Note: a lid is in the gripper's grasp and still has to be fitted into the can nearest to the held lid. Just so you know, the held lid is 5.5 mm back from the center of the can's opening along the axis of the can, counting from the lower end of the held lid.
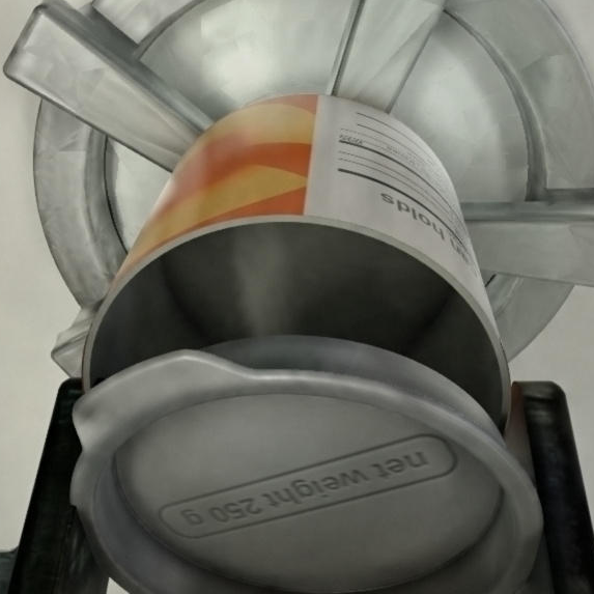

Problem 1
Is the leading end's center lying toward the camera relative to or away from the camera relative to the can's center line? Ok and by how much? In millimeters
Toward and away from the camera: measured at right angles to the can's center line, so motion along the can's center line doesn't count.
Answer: away, 10 mm

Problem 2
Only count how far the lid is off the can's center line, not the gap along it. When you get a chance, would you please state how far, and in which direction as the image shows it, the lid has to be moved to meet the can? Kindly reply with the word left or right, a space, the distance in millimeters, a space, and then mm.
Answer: left 3 mm

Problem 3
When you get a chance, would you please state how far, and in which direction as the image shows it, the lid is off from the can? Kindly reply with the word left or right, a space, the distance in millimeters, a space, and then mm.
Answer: right 3 mm

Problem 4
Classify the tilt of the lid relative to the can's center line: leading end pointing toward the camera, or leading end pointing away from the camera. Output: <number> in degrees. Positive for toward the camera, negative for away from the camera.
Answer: 8

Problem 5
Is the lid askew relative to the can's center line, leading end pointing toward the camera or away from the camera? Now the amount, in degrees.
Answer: toward, 8°
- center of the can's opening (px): (290, 405)
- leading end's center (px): (303, 483)
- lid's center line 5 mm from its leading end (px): (301, 511)
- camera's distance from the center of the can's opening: 11.5 cm
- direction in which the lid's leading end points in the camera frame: [0.10, -0.60, 0.79]
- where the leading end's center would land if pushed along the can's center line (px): (305, 457)
